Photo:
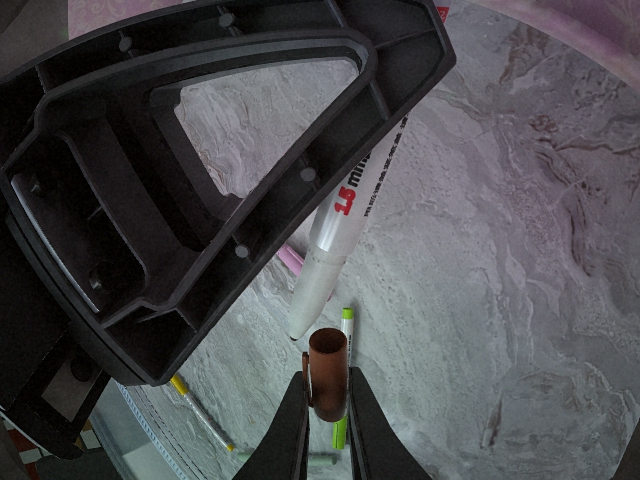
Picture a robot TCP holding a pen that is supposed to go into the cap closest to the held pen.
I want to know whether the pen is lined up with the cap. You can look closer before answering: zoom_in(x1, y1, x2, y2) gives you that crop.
zoom_in(200, 250, 380, 430)
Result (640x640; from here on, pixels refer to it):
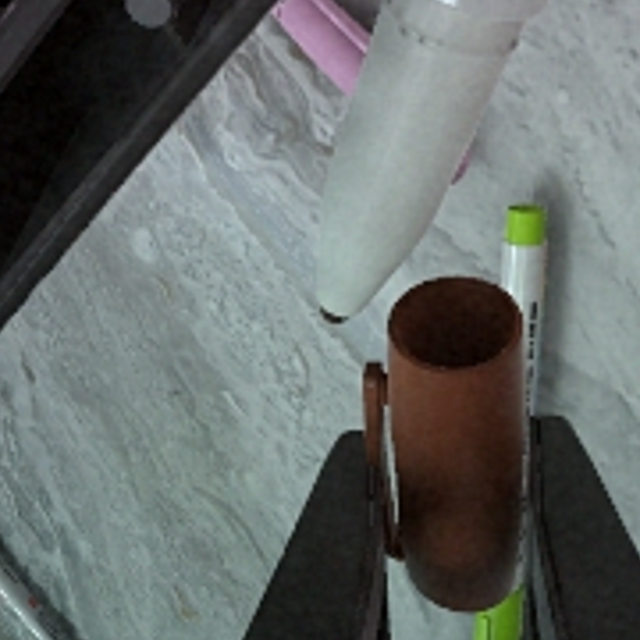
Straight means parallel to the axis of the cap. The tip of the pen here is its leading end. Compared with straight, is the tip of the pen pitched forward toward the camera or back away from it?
The tip is pitched back away from the camera.
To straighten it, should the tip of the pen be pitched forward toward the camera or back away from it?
The tip should be pitched forward toward the camera.
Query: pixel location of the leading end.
(331, 319)
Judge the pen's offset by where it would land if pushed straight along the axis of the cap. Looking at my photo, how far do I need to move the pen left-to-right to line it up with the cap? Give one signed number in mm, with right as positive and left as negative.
+9 mm
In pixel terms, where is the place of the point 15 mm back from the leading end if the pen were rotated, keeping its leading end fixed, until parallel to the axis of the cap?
(311, 168)
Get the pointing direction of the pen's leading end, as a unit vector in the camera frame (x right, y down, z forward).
[-0.30, 0.84, 0.46]
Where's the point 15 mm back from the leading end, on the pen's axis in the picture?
(387, 178)
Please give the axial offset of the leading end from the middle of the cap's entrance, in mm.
3 mm
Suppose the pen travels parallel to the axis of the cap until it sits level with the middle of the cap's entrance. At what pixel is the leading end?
(335, 344)
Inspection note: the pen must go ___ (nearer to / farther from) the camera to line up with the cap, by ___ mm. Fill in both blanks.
Farther from, 1 mm
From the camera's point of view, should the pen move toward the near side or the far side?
Toward the far side.
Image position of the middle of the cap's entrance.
(455, 321)
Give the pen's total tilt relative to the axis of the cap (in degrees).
20 degrees
